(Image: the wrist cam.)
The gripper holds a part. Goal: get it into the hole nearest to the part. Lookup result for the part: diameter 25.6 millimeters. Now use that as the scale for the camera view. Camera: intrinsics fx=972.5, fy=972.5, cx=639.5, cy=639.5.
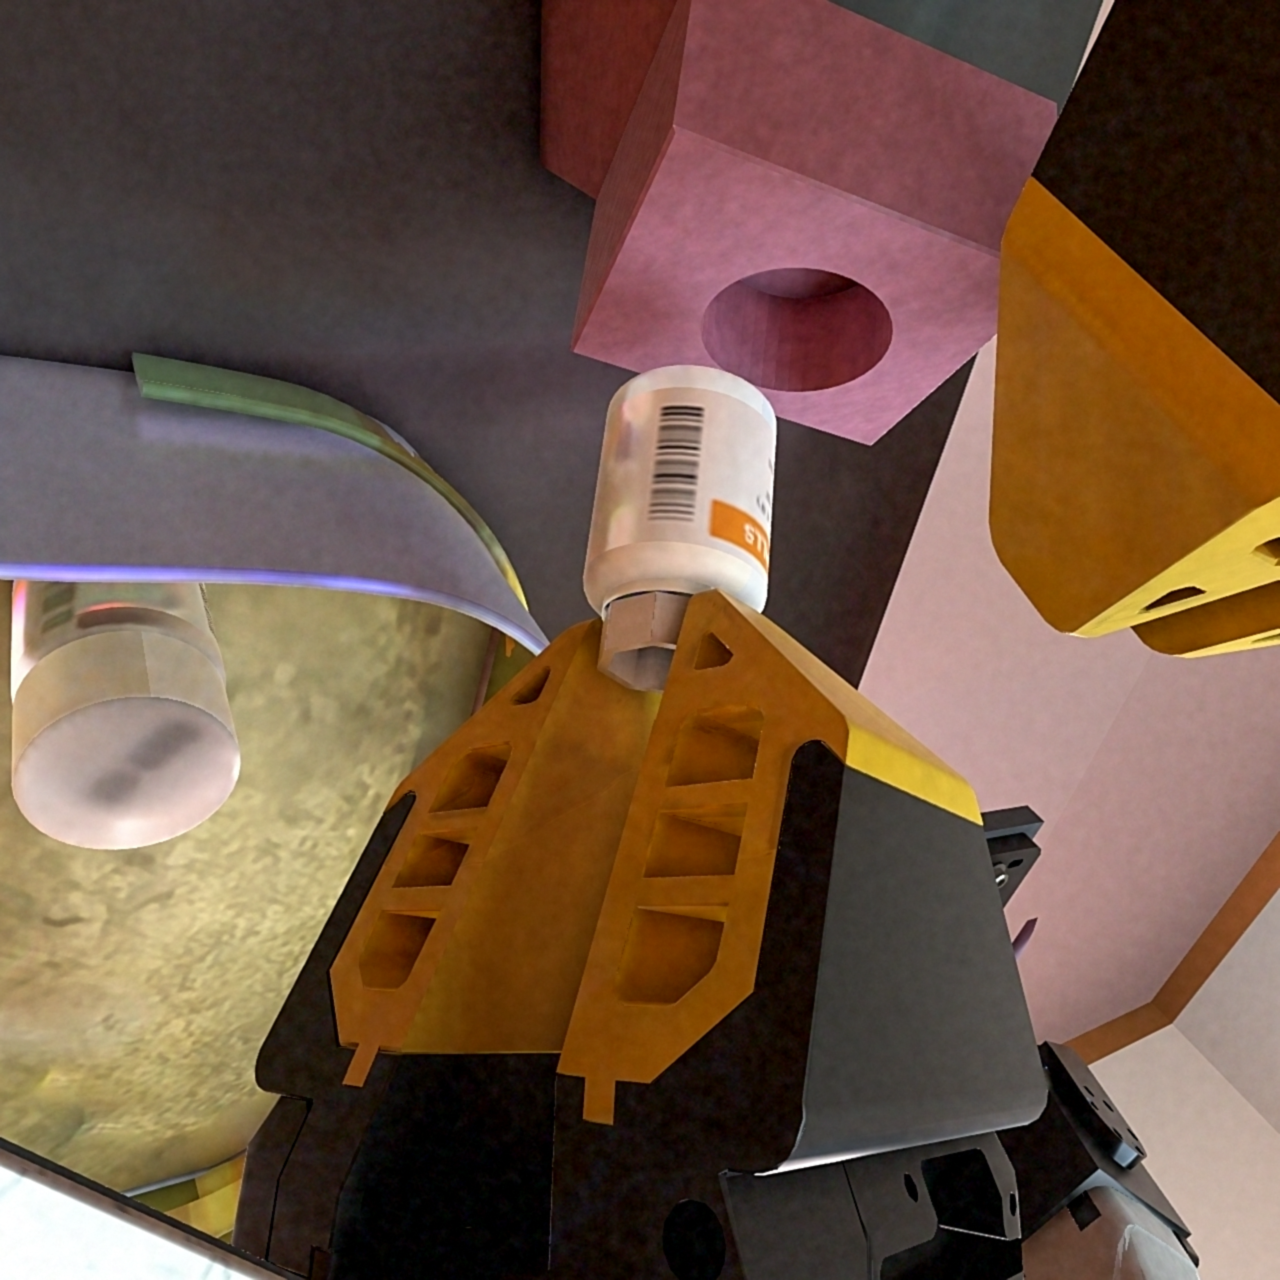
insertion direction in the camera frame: [0.12, -0.93, 0.35]

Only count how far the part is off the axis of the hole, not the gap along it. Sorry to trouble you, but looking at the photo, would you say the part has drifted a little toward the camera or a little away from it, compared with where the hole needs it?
toward
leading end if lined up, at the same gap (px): (786, 442)
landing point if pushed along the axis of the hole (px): (705, 309)
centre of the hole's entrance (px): (794, 335)
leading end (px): (692, 417)

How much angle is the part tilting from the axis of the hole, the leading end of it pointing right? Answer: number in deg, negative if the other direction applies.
-1
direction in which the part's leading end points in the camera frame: [0.11, -0.91, 0.41]
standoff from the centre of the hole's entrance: 20 mm

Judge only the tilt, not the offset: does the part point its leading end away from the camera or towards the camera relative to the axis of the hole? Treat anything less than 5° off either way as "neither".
neither

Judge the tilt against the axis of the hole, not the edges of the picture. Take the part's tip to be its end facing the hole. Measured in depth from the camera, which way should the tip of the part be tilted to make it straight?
Toward the camera

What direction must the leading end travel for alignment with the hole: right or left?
right

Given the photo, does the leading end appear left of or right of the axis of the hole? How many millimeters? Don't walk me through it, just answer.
15 mm left
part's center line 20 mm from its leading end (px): (680, 530)
